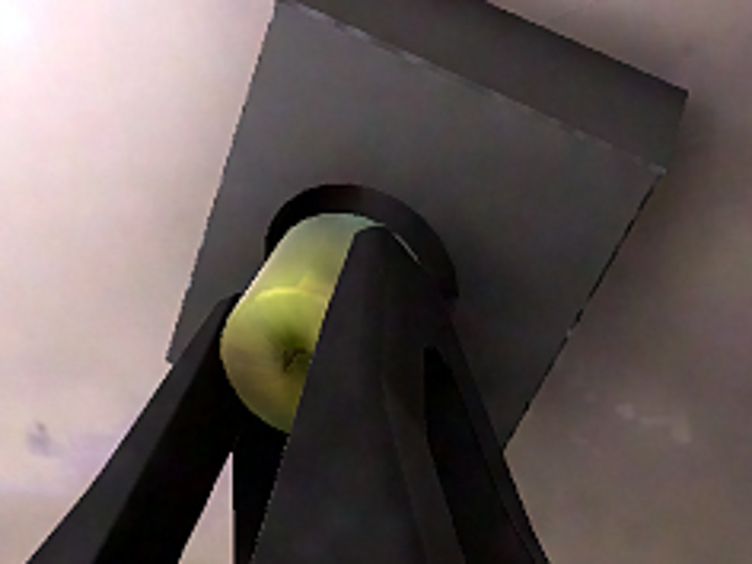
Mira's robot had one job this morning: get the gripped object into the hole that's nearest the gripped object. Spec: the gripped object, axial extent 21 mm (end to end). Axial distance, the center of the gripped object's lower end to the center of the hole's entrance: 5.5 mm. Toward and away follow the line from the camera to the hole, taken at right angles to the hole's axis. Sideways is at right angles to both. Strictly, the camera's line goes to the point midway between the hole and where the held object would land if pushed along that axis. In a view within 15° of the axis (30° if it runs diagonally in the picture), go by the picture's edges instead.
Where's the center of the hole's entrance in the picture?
[359, 273]
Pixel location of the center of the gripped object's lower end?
[348, 285]
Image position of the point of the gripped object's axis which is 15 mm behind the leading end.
[315, 341]
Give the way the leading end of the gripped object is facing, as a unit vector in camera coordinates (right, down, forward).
[0.31, -0.44, 0.84]
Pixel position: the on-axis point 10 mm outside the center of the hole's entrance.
[333, 313]
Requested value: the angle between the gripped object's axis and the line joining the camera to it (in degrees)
30
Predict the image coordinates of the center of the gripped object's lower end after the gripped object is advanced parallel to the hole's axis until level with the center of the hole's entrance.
[362, 263]
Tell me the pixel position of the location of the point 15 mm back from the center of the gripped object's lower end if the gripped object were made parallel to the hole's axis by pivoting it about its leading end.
[306, 349]
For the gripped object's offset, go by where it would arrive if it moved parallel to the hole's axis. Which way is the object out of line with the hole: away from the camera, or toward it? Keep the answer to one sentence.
It is out of line toward the camera.
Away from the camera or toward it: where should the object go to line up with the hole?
Away from it
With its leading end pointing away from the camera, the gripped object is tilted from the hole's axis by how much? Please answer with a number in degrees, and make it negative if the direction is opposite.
6
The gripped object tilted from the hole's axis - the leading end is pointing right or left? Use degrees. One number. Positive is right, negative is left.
-1
